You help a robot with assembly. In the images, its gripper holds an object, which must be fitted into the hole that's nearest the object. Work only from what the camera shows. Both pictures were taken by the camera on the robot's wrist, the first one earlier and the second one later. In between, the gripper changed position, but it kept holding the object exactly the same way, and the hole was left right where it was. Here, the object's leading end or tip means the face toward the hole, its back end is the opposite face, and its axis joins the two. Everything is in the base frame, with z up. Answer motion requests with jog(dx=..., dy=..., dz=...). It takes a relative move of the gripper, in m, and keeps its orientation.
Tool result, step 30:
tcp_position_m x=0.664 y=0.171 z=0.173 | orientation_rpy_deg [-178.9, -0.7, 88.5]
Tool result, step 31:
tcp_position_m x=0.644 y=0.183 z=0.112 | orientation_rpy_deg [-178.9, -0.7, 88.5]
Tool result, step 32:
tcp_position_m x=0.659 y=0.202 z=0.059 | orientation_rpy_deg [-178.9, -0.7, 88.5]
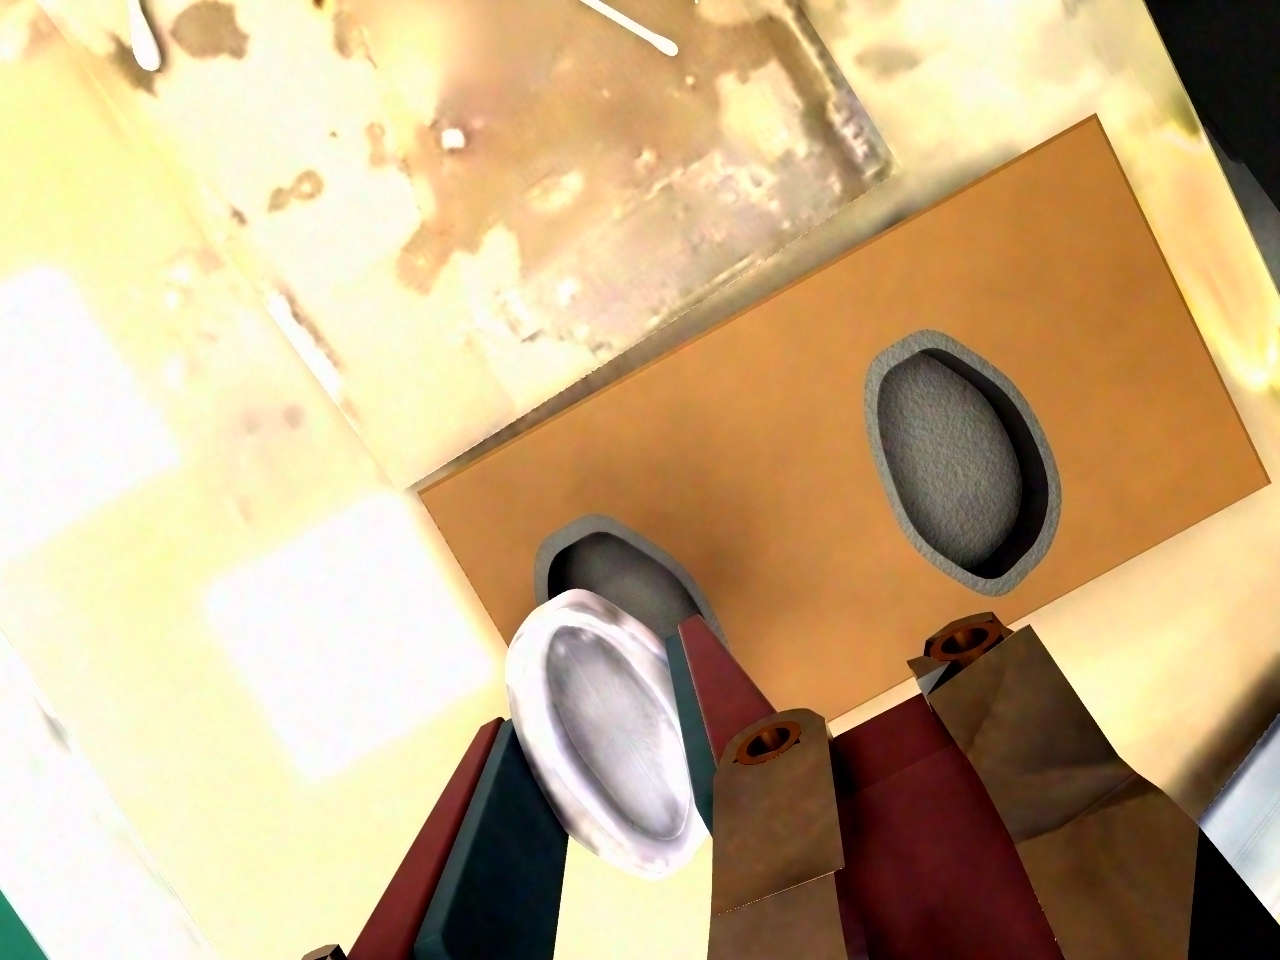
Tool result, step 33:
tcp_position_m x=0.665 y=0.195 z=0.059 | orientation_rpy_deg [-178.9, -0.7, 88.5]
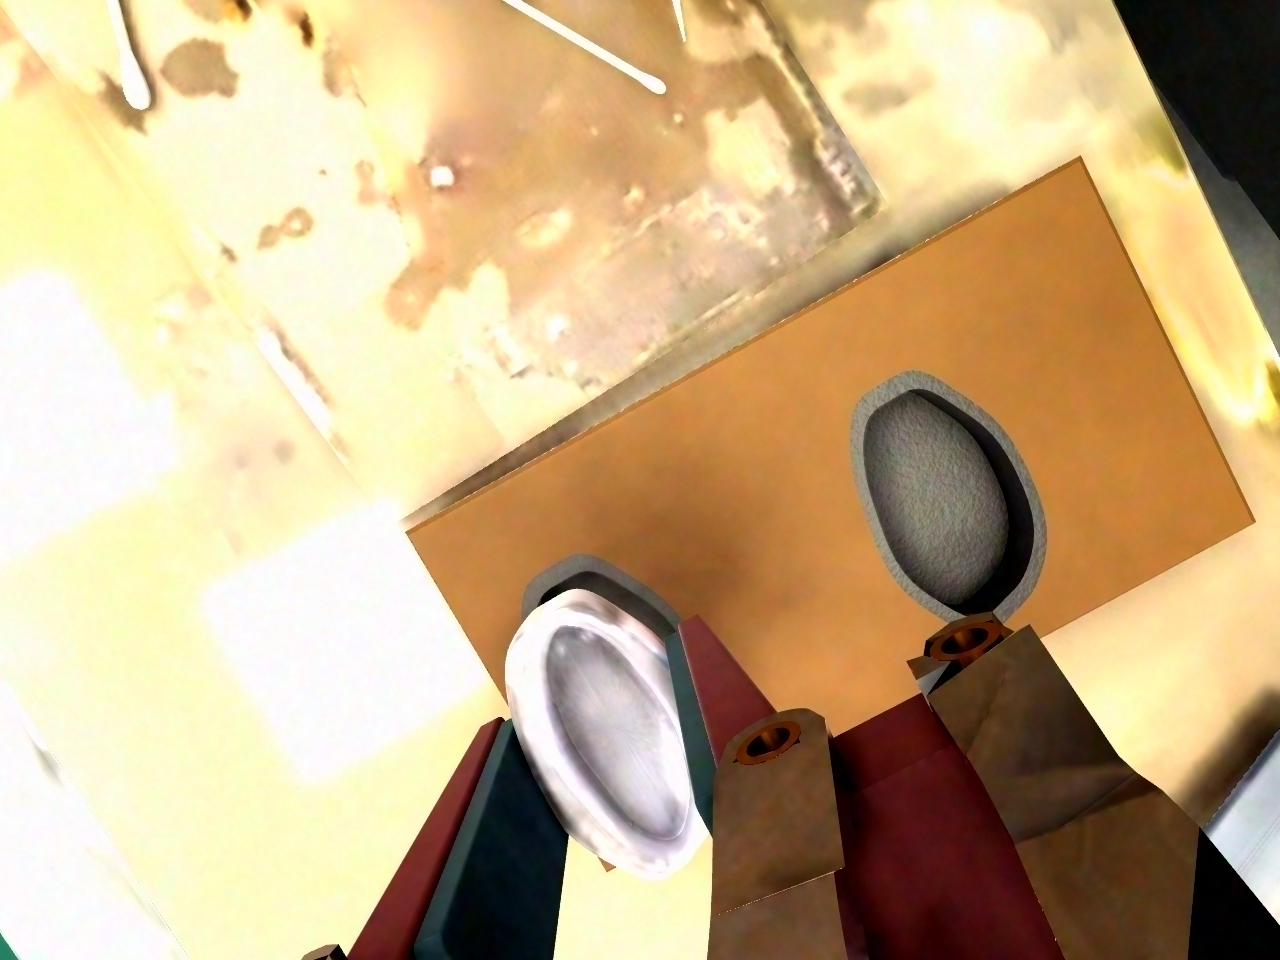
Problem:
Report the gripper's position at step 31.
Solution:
x=0.644 y=0.183 z=0.112
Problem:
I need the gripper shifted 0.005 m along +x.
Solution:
jog(dx=0.005, dy=0.000, dz=0.000)
